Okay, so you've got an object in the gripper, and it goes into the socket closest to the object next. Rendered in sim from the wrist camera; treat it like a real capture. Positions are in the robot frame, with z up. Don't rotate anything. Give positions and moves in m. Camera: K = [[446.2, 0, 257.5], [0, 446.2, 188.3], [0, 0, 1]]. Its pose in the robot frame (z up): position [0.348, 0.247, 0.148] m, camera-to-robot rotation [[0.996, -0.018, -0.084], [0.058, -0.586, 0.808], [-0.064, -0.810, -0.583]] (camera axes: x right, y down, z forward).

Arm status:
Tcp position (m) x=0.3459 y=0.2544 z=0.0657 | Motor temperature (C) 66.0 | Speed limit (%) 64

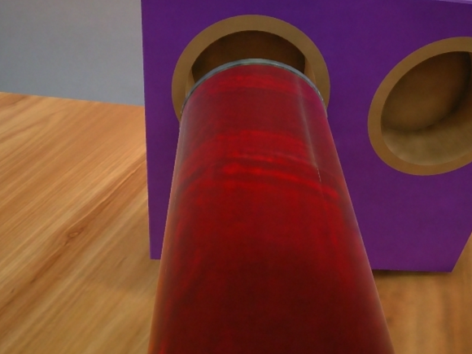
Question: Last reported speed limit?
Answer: 64%
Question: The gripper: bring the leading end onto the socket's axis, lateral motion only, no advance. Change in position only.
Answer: x=0.0002 y=0.0000 z=-0.0007
